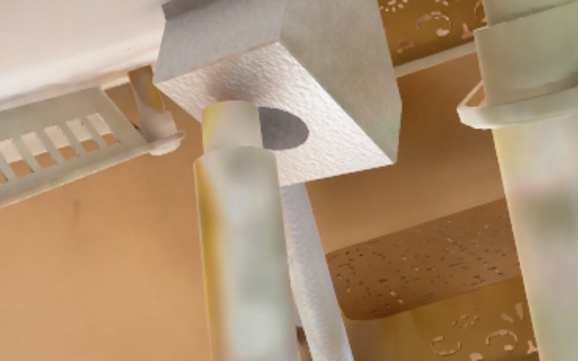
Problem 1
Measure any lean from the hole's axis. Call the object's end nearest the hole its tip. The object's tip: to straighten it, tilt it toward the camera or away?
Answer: Away, by 9°.
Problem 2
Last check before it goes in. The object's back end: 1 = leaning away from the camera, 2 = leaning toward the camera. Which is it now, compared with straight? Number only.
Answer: 1
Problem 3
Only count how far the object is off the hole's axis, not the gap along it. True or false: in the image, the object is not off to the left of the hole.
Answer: False
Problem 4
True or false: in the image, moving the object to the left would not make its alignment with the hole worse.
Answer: False
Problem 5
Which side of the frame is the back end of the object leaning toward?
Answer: Right
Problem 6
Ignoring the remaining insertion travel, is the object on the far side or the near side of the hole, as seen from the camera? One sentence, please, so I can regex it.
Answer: It is on the near side.
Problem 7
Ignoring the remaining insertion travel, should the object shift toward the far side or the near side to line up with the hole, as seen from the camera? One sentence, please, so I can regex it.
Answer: It should shift toward the far side.
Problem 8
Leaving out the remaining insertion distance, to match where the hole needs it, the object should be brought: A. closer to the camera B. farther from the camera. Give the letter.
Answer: B
